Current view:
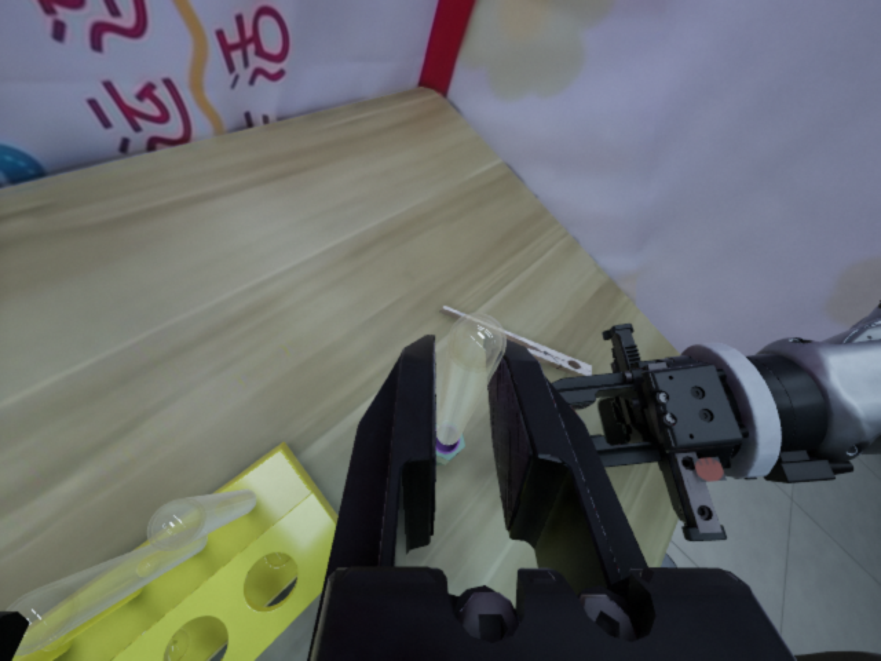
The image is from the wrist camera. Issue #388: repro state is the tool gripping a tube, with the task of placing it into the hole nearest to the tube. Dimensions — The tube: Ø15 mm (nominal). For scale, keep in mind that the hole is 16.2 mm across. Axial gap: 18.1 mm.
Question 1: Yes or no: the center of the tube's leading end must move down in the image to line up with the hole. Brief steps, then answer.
Leading end at [448, 432], hole at [445, 438]
Gap along the axis ≈ 18.1 mm
Pushed straight in, it lands at [446, 436]
Its miss has a component of 2.9 px up in the image
Scale that way ≈ 1.58 px/mm
Offset = 2.9 / 1.58 = 1.8 mm
Final answer: yes
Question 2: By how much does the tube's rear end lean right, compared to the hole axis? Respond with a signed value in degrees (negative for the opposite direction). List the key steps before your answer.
Leading end at [448, 432]
50 mm back along its center line: [453, 417]
If it were straight, that would be at [454, 418]
The difference has a component of 0.9 px left
At about 2.08 px/mm, that's 0.9 / 2.08 = 0.4 mm
Its rear end leans asin(0.4 / 50) = 0° that way
Final answer: 0
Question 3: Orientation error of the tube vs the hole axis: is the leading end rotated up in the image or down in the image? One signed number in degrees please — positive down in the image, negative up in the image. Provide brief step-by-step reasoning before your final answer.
Leading end at [448, 432]
50 mm back along its center line: [453, 417]
If it were straight, that would be at [454, 418]
The difference has a component of 1.6 px up in the image
At about 2.12 px/mm, that's 1.6 / 2.12 = 0.8 mm
Its rear end leans asin(0.8 / 50) = 1° that way, so its leading end points down in the image
Final answer: 1
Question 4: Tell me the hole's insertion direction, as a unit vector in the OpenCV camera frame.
[-0.04, 0.40, 0.91]
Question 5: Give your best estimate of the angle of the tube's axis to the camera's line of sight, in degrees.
9
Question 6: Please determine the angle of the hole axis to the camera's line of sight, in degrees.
7
